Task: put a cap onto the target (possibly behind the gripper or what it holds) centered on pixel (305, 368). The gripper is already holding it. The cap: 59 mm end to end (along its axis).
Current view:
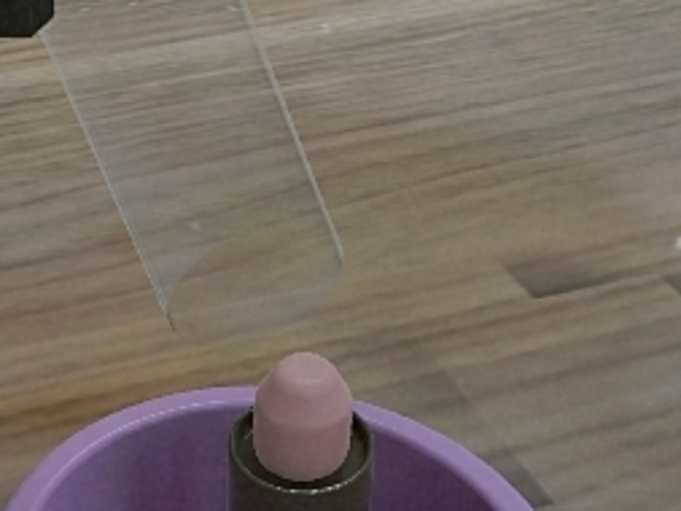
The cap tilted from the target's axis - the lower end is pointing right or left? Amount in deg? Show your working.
Lower end at (253, 282)
30 mm back along its center line: (149, 40)
If it were straight, that would be at (260, 24)
The difference has a component of 110.1 px left
At about 10.55 px/mm, that's 110.1 / 10.55 = 10.4 mm
Its top leans asin(10.4 / 30) = 20° that way, so its lower end points right
=> right, 20°

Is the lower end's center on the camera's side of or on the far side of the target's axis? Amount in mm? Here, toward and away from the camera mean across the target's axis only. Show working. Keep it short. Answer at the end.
Lower end at (253, 282), target at (305, 368)
Gap along the axis ≈ 6.6 mm
Pushed straight on, it lands at (252, 332)
Its miss has a component of 32.4 px away from the camera
Scale that way ≈ 5.94 px/mm
Offset = 32.4 / 5.94 = 5.5 mm
=> far side, 5.5 mm

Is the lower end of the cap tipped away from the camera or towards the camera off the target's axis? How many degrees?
0°

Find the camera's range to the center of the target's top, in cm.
16.6 cm

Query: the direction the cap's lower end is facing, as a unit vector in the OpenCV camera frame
[0.41, 0.82, 0.41]

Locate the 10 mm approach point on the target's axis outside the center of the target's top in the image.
(309, 289)
